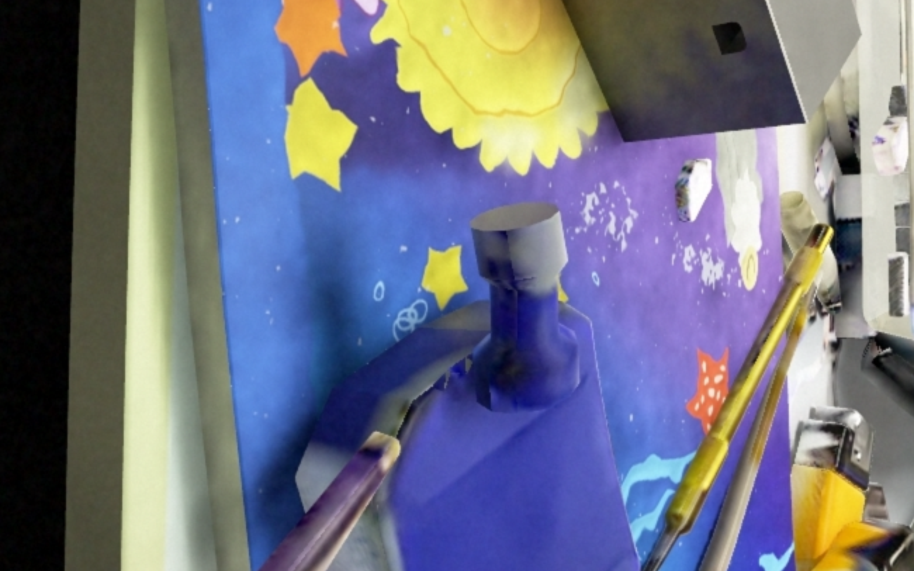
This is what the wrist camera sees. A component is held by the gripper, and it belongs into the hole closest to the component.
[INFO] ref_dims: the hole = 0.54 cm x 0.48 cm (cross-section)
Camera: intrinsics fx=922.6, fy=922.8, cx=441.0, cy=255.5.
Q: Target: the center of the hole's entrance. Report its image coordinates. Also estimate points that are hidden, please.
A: (730, 38)
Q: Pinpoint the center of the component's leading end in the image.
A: (391, 438)
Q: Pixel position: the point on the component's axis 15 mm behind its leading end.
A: (314, 547)
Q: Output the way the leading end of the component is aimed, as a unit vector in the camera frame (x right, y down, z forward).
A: [0.51, -0.64, 0.57]
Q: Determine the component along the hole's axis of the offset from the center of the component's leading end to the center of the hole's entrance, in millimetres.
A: 87.9 mm
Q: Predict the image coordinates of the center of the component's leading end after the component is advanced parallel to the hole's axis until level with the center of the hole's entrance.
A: (697, 46)
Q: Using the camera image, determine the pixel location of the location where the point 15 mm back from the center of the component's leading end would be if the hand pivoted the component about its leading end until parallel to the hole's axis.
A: (309, 544)
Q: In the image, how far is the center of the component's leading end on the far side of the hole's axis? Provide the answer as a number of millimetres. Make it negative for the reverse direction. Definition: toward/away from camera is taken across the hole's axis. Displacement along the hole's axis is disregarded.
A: +4.9
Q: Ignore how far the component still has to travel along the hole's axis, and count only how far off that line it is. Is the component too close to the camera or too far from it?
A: Too far
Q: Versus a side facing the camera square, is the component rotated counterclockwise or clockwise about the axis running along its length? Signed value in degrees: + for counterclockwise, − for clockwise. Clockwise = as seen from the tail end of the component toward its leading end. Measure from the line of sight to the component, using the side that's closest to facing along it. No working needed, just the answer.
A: +35.6
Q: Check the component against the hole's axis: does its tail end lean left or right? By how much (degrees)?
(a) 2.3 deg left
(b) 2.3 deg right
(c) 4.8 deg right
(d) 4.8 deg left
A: b
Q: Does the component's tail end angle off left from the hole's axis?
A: no
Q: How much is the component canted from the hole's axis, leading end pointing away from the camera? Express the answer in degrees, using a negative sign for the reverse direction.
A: +1.8
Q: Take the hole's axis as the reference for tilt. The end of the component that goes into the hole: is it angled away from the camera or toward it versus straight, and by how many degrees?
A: Away from the camera, 1.8°
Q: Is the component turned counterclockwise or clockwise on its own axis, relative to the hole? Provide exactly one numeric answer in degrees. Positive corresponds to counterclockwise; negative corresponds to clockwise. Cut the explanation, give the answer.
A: -16.0
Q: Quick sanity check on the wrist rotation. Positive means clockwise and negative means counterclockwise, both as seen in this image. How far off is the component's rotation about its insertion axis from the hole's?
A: 16.0°
